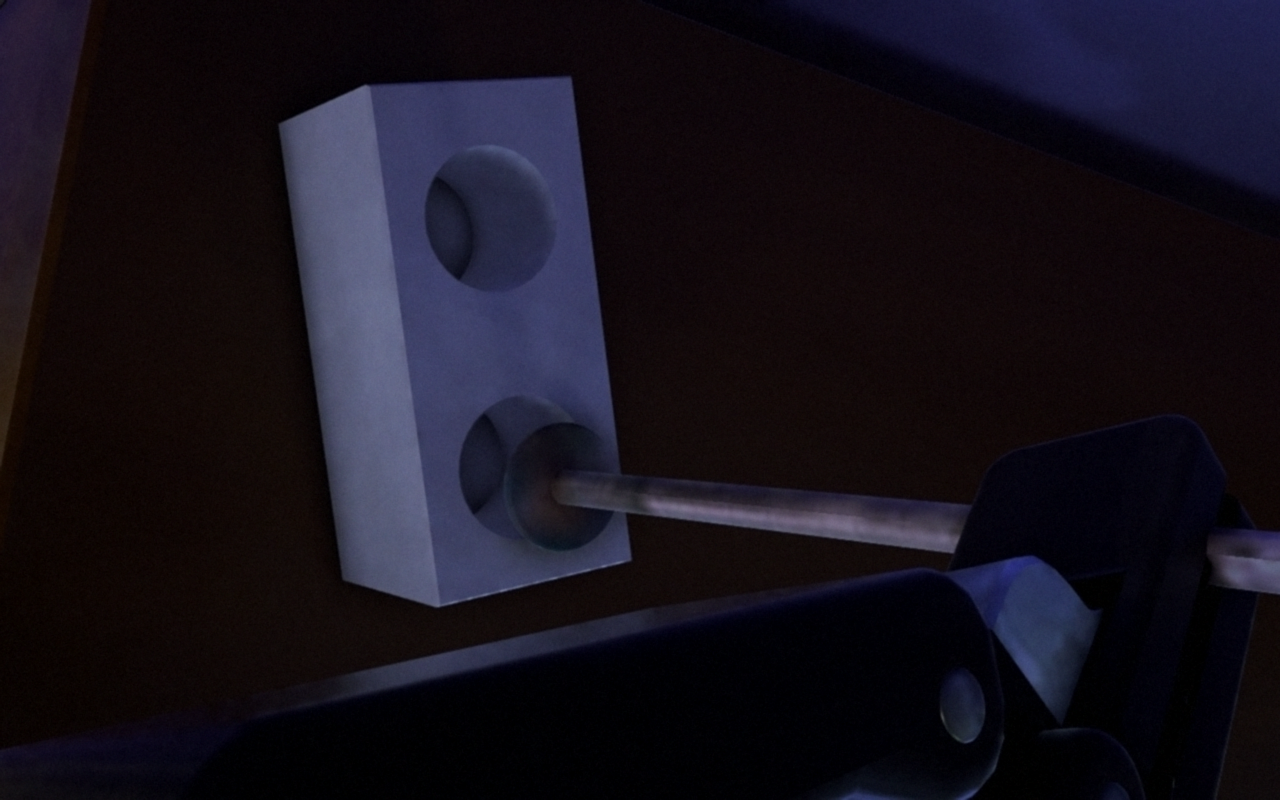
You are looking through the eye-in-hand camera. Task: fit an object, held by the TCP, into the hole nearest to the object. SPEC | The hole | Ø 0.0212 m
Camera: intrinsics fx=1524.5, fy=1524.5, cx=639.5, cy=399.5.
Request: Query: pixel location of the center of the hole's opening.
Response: [524, 467]

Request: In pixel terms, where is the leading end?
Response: [559, 486]

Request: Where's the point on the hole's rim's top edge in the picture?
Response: [532, 395]

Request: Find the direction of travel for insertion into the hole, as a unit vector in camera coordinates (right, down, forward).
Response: [-0.53, -0.01, 0.85]

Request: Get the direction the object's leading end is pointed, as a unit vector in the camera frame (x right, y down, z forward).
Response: [-0.55, -0.01, 0.84]

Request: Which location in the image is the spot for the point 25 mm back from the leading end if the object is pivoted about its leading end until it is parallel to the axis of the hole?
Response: [650, 496]

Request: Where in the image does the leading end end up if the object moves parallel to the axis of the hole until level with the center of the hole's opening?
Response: [554, 485]

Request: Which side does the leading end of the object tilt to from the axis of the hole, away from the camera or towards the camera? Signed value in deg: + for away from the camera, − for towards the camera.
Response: -1

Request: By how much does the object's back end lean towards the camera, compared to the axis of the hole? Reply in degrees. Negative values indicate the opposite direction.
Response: -1

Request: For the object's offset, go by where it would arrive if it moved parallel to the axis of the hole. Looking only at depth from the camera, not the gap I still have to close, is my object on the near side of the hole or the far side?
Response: It's on the far side.

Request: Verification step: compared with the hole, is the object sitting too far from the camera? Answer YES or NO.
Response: YES

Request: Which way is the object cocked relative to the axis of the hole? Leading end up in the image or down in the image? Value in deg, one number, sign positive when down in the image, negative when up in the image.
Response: 0

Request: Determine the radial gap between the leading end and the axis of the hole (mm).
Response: 6
